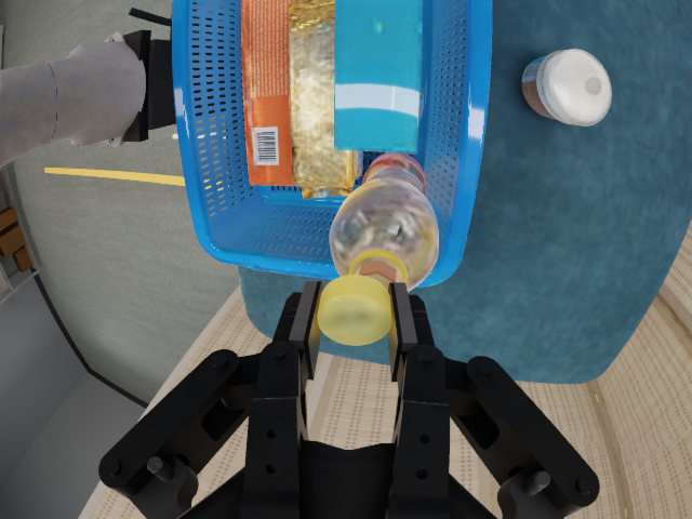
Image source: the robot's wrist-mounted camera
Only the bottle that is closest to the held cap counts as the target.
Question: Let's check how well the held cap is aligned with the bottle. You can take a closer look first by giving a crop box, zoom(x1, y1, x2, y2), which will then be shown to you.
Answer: zoom(300, 220, 440, 360)
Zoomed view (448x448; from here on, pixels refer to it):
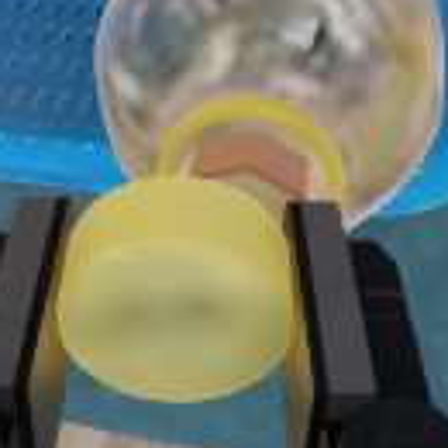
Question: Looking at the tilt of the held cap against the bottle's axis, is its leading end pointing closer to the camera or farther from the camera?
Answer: closer
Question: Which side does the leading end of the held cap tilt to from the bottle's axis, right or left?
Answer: left
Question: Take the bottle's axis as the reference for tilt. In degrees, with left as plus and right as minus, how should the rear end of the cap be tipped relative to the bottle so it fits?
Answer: +8°
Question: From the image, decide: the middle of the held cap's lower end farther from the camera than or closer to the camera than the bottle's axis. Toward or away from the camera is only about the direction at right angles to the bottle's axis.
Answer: closer
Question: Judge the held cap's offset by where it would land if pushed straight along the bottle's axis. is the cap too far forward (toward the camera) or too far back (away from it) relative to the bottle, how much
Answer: too far forward, 5.1 mm
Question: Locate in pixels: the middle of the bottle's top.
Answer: (239, 232)
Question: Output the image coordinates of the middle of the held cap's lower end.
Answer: (178, 256)
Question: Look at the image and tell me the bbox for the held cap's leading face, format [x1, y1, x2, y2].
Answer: [69, 170, 289, 330]
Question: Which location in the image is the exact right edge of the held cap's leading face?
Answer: (286, 271)
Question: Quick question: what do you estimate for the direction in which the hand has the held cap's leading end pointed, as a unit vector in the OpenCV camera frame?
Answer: [0.07, -0.59, 0.80]
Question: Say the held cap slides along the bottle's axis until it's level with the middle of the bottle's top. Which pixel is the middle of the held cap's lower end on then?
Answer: (196, 193)
